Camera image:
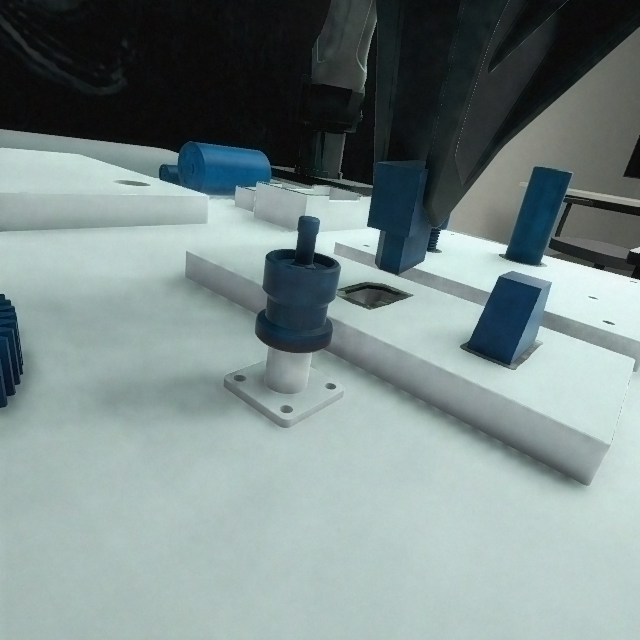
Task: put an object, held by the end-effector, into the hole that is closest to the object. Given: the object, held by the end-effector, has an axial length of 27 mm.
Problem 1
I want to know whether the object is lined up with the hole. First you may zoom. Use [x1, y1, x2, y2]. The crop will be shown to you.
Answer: [250, 150, 480, 380]
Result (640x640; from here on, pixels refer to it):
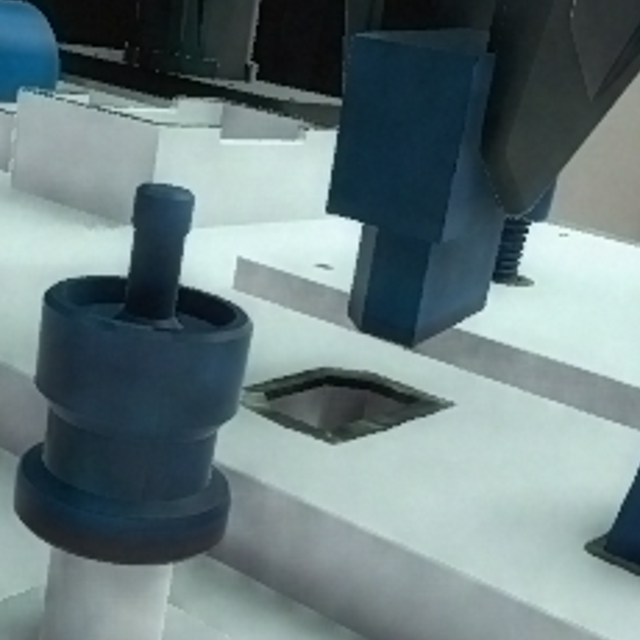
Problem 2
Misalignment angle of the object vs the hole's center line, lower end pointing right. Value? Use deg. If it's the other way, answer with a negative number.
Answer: 2
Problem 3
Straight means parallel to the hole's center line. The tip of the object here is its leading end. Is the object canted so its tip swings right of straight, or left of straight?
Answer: Right
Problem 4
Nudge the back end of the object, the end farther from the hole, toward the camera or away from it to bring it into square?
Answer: Away from it
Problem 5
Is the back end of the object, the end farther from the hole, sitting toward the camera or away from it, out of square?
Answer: Toward the camera
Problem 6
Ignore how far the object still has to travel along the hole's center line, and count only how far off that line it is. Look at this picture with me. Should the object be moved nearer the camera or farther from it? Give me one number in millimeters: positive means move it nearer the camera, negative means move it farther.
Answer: +5.9 mm
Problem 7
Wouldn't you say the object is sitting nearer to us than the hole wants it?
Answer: No
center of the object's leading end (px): (410, 315)
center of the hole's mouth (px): (336, 398)
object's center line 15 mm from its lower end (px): (439, 168)
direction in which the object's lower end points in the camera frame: [-0.10, 0.88, 0.46]
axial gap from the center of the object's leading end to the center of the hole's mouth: 8.5 mm
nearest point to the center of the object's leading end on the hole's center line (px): (353, 317)
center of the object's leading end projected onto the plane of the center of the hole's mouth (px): (393, 393)
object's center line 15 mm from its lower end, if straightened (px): (444, 167)
